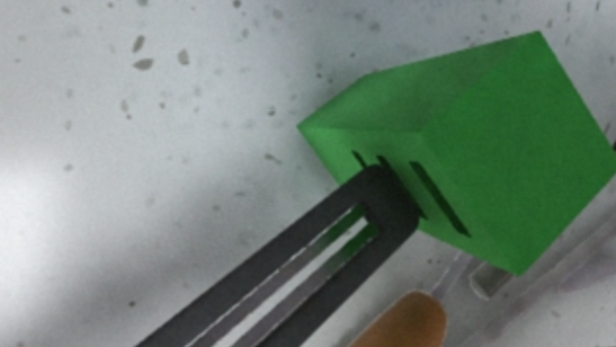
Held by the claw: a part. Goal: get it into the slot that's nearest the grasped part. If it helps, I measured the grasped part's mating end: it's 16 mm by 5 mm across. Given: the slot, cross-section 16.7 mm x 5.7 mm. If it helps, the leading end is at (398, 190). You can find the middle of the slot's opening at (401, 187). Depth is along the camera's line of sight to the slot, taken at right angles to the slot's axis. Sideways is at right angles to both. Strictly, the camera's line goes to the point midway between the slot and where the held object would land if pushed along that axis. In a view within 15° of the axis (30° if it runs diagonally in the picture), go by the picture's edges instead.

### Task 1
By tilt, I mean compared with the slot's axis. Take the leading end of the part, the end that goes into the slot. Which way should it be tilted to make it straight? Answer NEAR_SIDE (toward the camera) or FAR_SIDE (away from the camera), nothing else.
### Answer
NEAR_SIDE

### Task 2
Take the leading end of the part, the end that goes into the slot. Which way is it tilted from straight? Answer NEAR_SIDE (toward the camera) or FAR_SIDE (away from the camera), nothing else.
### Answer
FAR_SIDE

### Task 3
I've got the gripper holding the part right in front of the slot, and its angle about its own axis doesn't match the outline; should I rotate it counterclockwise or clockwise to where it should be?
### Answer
Rotate it 13.9° clockwise.

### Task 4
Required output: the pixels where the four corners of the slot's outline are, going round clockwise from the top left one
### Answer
(374, 154), (383, 156), (430, 221), (418, 216)

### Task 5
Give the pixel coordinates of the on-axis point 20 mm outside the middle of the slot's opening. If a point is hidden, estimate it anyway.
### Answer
(324, 255)

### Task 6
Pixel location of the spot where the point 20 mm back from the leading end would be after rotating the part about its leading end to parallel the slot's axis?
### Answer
(320, 259)

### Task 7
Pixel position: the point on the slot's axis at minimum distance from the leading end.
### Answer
(397, 191)

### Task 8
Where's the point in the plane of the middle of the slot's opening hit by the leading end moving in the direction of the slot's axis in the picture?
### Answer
(402, 187)
